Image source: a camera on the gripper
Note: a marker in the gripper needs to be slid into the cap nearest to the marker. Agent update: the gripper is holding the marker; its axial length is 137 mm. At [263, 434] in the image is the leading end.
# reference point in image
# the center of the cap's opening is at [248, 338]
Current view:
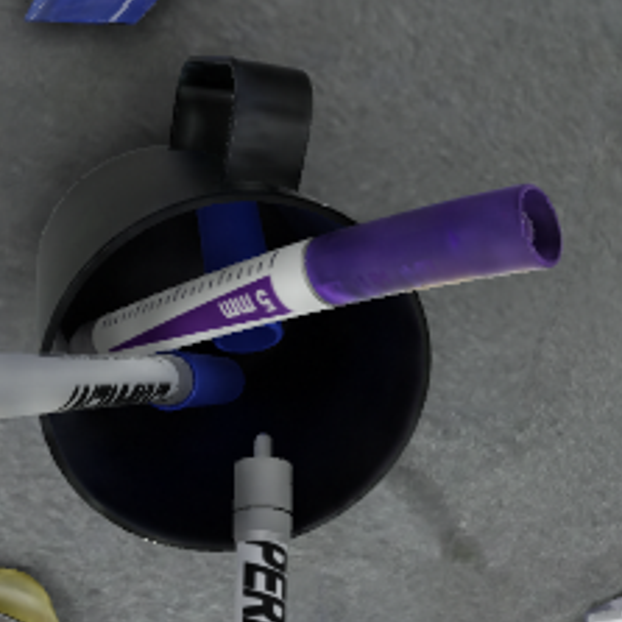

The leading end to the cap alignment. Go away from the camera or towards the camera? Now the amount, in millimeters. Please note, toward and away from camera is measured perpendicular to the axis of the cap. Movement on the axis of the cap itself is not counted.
away, 2 mm
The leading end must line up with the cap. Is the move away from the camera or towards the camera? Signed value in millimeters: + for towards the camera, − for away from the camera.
-2
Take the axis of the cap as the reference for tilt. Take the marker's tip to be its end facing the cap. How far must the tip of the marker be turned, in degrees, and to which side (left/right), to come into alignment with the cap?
7 degrees, left
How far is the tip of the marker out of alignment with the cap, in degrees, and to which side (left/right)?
7 degrees, right
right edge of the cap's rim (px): [277, 334]
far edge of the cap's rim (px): [250, 350]
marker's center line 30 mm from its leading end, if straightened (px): [278, 560]
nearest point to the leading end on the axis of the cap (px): [262, 436]
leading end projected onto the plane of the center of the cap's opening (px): [249, 334]
